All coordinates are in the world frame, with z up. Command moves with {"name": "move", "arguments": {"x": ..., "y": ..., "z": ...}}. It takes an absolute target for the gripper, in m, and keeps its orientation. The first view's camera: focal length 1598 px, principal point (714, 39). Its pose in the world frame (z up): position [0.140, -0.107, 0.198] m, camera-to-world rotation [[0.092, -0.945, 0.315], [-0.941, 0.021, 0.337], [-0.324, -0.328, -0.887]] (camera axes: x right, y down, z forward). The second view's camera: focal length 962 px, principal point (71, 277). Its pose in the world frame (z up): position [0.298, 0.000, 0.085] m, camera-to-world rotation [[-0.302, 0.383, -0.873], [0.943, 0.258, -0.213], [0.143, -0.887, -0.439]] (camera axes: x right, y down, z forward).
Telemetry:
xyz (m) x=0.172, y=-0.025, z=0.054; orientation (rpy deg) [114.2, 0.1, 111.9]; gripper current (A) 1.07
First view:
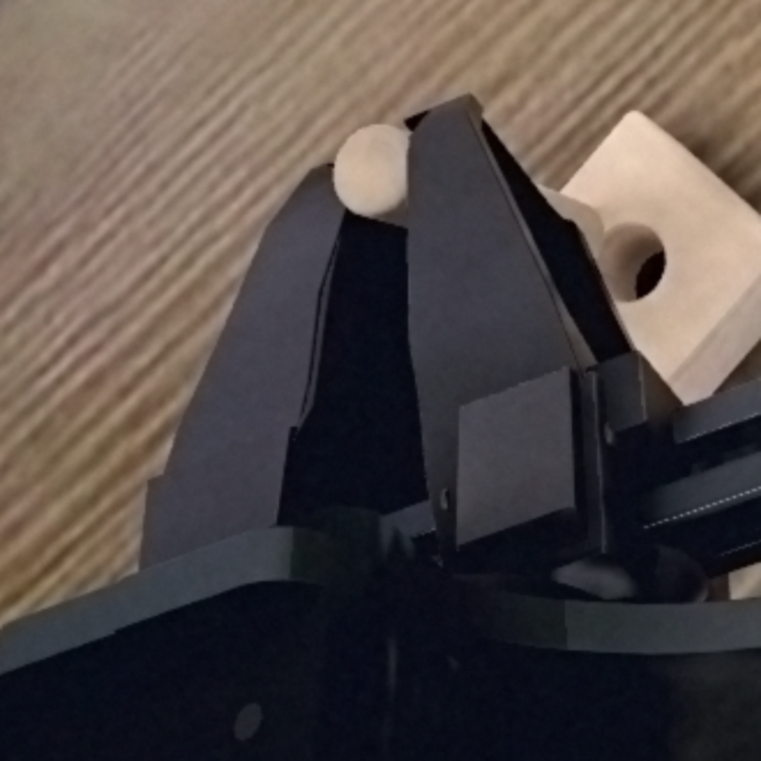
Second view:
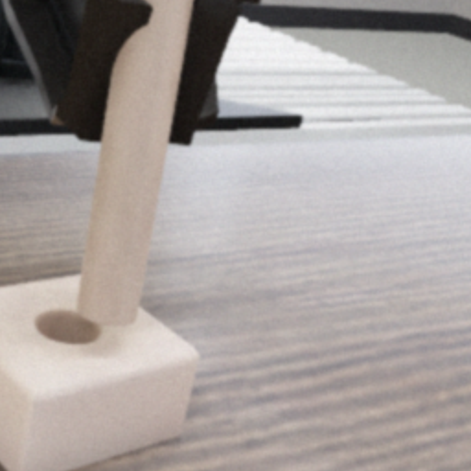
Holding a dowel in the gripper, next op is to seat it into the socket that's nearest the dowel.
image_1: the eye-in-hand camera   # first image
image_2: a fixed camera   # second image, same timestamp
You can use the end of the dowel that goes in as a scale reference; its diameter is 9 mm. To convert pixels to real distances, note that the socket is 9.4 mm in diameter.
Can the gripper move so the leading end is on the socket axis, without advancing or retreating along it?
{"name": "move", "arguments": {"x": 0.170, "y": -0.031, "z": 0.054}}
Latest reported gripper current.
1.07 A
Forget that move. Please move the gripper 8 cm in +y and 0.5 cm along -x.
{"name": "move", "arguments": {"x": 0.167, "y": 0.055, "z": 0.054}}
